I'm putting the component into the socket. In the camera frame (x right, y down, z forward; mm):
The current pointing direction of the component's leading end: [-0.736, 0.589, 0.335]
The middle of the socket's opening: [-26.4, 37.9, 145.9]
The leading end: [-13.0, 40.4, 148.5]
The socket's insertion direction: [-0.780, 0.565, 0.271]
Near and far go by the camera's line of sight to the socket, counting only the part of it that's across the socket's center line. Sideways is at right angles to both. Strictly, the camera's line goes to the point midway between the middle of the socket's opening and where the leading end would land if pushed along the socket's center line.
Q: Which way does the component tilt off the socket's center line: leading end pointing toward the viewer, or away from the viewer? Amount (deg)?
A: away, 4 deg

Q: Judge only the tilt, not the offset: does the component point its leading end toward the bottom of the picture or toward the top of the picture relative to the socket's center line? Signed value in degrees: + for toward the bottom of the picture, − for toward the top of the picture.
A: 2

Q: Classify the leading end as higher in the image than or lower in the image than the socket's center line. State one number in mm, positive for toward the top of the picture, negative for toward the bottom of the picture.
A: -9

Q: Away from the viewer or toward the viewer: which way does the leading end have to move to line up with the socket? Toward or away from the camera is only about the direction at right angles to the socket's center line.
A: toward
